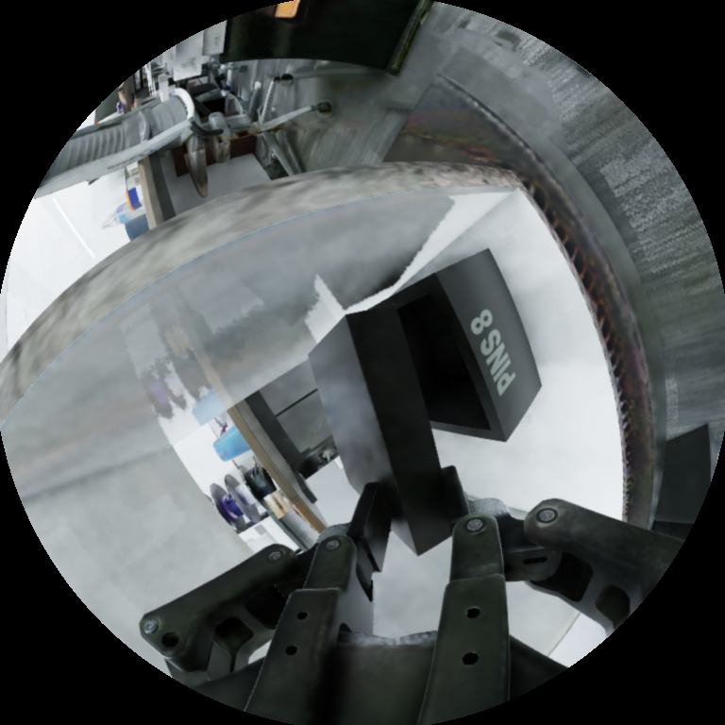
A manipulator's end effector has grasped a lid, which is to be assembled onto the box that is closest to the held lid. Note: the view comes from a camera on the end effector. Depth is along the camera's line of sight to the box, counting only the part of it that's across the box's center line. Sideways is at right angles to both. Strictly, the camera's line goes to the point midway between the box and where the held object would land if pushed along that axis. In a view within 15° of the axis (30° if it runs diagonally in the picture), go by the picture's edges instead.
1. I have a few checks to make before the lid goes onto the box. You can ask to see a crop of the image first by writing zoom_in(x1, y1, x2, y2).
zoom_in(230, 160, 660, 590)
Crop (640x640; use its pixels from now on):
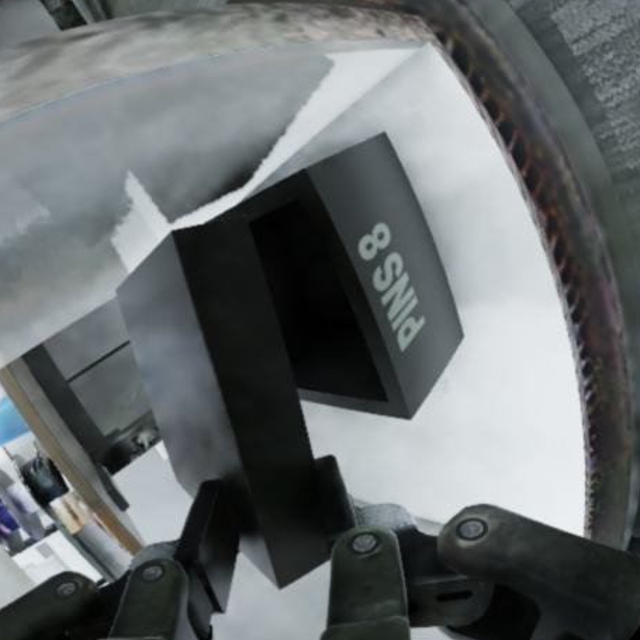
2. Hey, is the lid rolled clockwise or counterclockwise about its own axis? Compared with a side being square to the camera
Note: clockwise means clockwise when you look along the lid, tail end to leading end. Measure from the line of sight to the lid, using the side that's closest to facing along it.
Clockwise
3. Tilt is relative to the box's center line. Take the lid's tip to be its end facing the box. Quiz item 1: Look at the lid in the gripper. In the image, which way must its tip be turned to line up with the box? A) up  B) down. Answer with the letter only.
A
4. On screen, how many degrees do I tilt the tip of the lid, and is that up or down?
15.8°, up
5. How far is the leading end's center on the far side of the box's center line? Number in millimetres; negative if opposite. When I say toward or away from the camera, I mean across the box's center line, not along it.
-6
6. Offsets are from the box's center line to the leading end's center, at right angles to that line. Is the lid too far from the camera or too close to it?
Too close to the camera, by 6 mm.
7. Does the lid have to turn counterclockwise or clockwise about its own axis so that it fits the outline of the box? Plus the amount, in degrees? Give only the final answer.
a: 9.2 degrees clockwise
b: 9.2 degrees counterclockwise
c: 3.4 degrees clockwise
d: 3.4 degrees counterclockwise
c
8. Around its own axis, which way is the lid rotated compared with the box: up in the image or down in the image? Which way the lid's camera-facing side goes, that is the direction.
Up
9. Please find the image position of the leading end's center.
[222, 389]
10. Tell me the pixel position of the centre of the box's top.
[281, 316]
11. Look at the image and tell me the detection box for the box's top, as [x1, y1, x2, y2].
[179, 168, 412, 421]
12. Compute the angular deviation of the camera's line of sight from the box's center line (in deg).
57.2 degrees
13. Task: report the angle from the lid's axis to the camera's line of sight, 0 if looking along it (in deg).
70.1 degrees
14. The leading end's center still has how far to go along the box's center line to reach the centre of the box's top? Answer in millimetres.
43 mm
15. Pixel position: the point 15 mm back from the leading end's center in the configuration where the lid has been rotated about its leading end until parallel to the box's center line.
[190, 414]
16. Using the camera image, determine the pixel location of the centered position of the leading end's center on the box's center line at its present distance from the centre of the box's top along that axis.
[204, 375]
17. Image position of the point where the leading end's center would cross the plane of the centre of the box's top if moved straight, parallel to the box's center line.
[299, 326]
